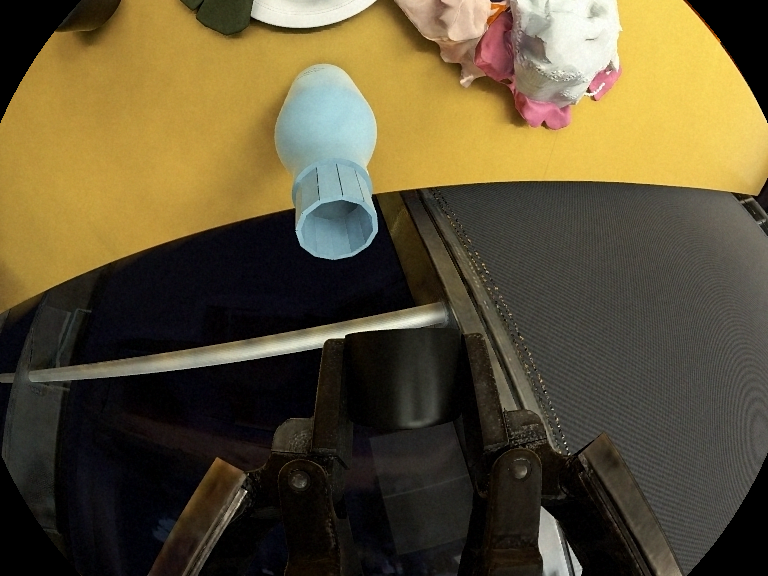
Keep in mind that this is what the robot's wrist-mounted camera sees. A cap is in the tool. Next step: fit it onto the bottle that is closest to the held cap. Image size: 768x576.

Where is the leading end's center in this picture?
[402, 334]
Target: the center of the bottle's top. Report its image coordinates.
[337, 230]
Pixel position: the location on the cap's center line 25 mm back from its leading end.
[405, 410]
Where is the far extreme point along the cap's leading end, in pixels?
[404, 338]
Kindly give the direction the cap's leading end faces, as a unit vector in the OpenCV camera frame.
[-0.04, -0.97, 0.24]
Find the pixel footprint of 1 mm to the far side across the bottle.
2.0
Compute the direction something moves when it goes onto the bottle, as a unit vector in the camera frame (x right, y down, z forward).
[-0.22, -0.77, 0.60]
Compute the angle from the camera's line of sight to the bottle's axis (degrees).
40°
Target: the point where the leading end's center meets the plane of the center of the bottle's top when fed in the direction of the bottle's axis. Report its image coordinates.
[376, 245]
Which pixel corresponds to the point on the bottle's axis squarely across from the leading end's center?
[354, 325]
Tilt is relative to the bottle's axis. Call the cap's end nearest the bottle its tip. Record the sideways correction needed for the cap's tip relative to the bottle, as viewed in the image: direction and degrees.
Left, 12°
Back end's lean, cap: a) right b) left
b
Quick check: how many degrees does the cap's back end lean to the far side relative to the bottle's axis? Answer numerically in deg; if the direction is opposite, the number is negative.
23
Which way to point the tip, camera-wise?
Away from the camera.
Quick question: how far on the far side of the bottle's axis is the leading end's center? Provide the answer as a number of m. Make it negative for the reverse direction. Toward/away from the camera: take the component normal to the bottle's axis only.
0.0128
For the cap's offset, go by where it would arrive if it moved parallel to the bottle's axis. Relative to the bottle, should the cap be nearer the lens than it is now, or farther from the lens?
Nearer
